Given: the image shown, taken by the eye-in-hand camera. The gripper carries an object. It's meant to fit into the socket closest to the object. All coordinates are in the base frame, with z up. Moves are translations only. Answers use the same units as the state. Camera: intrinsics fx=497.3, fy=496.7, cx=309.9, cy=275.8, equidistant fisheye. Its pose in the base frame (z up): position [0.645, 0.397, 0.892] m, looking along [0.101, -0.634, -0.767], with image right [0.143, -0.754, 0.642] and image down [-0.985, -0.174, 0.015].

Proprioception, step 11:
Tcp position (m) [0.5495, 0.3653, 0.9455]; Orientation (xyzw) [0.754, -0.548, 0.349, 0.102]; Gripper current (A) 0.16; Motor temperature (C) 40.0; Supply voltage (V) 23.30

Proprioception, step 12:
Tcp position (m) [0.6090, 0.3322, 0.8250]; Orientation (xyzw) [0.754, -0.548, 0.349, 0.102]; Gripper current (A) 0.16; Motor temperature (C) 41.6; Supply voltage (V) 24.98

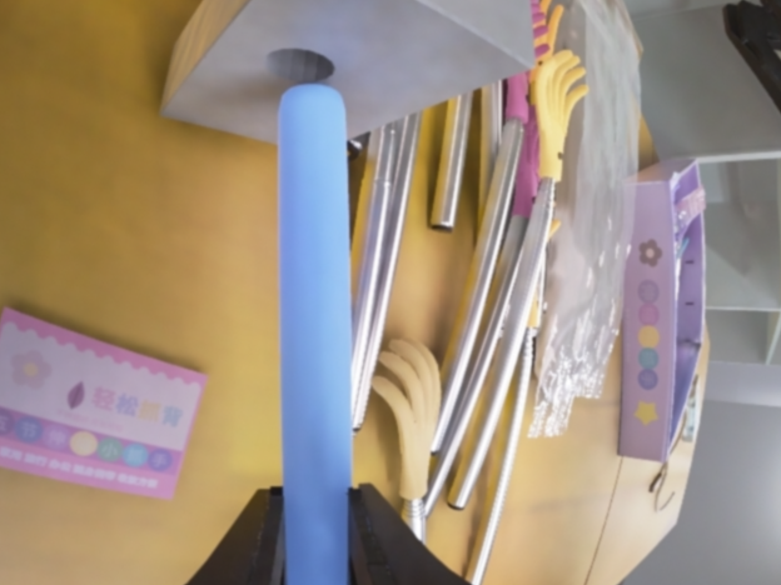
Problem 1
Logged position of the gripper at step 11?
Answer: [0.5495, 0.3653, 0.9455]
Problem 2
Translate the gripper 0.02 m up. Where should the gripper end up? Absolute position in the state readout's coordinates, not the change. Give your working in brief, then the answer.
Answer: Now at [0.6090, 0.3322, 0.8250]
Move by [0.0000, 0.0000, 0.0200]
x: 0.6090 + 0.0000 = 0.6090
y: 0.3322 + 0.0000 = 0.3322
z: 0.8250 + 0.0200 = 0.8450
Answer: [0.6090, 0.3322, 0.8450]
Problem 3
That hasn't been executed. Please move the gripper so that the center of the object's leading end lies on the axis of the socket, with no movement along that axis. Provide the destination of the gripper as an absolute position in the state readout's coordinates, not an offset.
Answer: [0.6088, 0.3371, 0.8265]
